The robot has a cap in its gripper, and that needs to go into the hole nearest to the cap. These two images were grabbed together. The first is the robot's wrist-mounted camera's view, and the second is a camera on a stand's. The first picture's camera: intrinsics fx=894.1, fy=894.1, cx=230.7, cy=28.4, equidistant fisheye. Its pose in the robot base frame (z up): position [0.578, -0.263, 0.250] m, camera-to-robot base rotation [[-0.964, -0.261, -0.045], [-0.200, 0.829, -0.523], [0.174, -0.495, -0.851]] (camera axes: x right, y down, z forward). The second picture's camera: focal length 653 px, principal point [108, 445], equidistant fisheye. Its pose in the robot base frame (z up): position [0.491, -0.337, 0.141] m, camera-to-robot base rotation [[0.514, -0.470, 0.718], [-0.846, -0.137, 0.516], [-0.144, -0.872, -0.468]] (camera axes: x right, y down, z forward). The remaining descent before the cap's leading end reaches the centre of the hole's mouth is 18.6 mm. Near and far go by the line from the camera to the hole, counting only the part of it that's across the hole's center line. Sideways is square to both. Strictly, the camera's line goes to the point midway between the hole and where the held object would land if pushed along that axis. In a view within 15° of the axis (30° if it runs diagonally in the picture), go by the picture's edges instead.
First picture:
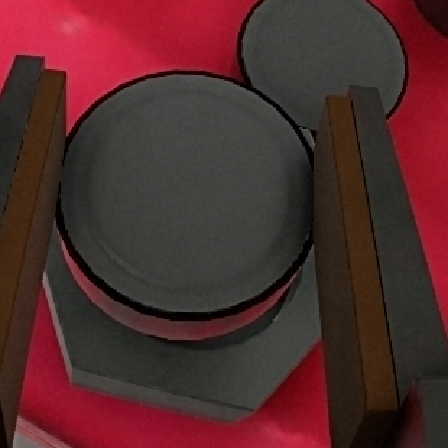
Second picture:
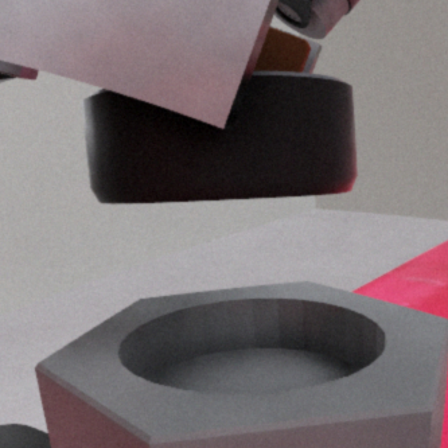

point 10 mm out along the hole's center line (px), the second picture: [246, 263]
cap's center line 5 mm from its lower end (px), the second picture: [221, 154]
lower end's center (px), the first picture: [183, 222]
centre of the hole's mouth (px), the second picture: [251, 336]
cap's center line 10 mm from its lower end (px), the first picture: [186, 198]
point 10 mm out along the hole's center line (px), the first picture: [208, 223]

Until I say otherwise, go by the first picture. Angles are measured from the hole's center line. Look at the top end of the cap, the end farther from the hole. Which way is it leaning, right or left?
Left

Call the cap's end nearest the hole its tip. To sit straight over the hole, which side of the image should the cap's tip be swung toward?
Left

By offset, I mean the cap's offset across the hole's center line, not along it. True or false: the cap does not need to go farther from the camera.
False

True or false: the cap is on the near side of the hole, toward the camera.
True
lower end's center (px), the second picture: [224, 192]
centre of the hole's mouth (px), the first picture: [199, 242]
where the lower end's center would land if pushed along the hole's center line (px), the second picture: [236, 324]
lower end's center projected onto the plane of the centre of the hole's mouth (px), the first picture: [168, 257]
